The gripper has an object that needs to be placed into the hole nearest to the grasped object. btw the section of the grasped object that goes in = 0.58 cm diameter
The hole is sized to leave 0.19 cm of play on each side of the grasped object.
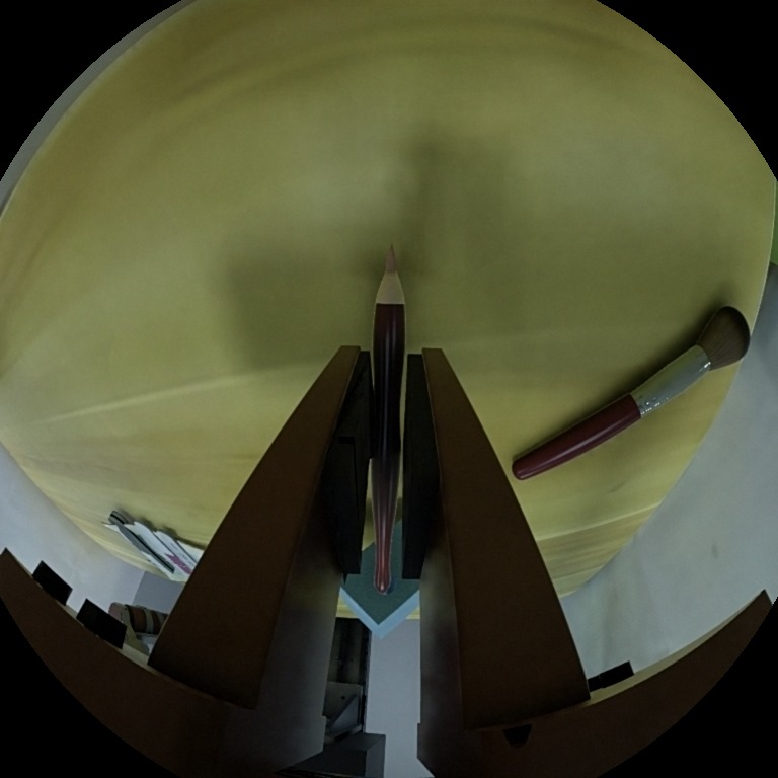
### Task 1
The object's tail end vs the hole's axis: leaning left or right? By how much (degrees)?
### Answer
right, 1.1 deg
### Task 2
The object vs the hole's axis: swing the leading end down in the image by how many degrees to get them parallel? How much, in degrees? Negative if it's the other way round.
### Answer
-19.1
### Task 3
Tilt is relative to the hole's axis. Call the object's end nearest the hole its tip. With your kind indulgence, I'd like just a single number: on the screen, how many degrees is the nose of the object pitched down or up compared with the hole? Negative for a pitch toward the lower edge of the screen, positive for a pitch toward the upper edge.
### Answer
-19.1°
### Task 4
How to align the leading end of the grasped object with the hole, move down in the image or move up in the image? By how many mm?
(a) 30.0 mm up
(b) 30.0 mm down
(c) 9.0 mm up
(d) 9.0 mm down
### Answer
c
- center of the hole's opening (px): (384, 584)
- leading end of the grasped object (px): (382, 593)
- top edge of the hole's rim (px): (384, 573)
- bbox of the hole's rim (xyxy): [373, 574, 395, 594]
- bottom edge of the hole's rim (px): (384, 594)
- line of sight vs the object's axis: 33.6 deg
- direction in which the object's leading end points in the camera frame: [-0.03, 0.95, 0.31]
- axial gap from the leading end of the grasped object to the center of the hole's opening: 17.8 mm
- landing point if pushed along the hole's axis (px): (382, 603)
